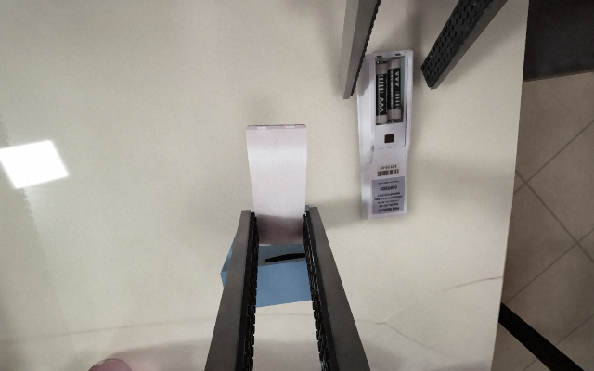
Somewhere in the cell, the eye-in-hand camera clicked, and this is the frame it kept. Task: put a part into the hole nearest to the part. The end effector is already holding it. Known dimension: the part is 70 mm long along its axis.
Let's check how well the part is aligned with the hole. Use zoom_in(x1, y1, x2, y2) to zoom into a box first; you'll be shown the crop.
zoom_in(200, 130, 390, 320)
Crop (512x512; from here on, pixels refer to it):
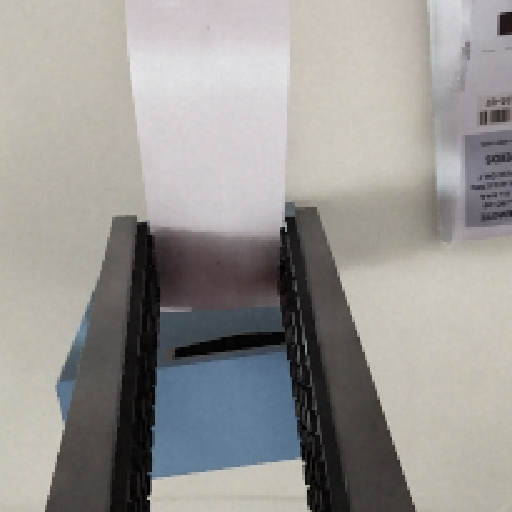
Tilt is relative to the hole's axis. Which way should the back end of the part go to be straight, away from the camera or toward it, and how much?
Away from the camera, 20 degrees.
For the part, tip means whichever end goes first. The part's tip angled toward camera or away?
away
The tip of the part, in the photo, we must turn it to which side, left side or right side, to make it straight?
right
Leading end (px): (220, 305)
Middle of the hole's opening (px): (238, 342)
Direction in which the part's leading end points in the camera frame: [-0.01, 0.82, 0.57]
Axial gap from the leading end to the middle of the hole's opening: 9.0 mm
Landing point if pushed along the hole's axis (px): (225, 343)
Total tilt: 21°
